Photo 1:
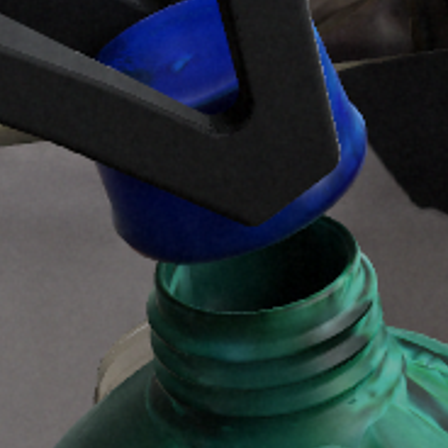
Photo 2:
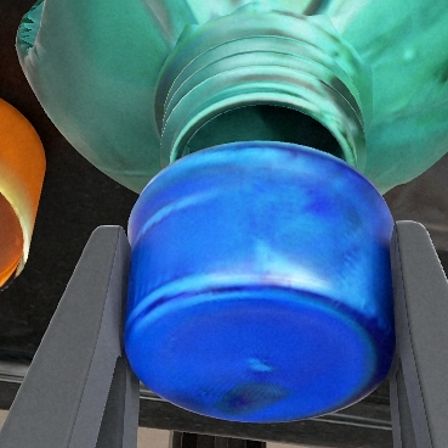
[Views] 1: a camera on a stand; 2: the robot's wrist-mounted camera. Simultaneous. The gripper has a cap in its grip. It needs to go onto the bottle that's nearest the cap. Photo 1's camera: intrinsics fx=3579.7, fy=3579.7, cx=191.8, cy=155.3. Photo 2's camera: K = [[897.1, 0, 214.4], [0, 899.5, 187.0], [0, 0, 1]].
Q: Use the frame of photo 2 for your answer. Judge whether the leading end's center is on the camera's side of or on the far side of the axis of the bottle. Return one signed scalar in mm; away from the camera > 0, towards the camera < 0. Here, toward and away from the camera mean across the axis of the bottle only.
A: 0

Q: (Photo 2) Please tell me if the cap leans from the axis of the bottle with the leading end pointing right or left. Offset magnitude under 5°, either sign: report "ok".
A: ok

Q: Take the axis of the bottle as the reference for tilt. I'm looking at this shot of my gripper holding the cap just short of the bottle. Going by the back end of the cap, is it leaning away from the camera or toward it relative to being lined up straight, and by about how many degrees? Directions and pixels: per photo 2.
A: Away from the camera, 12°

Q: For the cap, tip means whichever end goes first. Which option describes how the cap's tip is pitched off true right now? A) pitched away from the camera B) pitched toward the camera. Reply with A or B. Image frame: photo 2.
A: B
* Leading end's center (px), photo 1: [243, 183]
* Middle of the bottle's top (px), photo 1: [255, 260]
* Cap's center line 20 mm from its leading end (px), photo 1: [189, 57]
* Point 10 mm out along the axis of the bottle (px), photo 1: [245, 194]
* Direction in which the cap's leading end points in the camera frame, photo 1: [0.35, 0.80, 0.49]
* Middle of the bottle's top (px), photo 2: [262, 179]
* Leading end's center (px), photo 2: [260, 230]
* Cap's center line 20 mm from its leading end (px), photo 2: [258, 362]
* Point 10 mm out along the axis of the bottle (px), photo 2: [263, 223]
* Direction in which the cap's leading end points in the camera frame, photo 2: [0.04, -0.75, 0.66]
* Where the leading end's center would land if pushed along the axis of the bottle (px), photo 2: [260, 179]
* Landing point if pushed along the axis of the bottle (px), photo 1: [255, 258]
